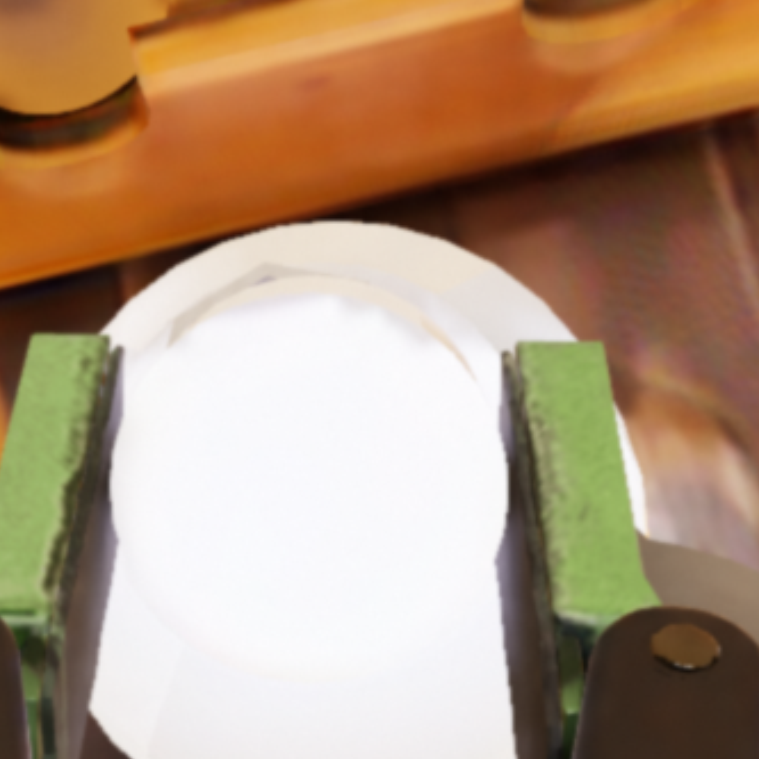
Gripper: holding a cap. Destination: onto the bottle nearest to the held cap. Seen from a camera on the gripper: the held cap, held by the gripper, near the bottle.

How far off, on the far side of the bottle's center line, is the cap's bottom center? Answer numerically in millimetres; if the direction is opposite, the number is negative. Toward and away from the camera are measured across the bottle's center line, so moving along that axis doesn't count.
-8.8
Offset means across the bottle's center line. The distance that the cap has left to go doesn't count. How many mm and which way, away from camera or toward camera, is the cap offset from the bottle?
8.8 mm toward the camera.
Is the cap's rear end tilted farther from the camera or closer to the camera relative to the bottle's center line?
closer
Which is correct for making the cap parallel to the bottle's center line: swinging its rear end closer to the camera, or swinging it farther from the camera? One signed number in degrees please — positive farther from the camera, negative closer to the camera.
+24
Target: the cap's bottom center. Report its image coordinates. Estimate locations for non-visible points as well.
[313, 453]
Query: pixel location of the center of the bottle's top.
[285, 392]
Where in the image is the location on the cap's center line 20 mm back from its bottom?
[306, 494]
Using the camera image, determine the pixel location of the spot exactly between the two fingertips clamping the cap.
[310, 442]
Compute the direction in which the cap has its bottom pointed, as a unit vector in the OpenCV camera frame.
[0.09, -0.16, 0.98]
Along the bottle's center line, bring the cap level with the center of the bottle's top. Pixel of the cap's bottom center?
[320, 472]
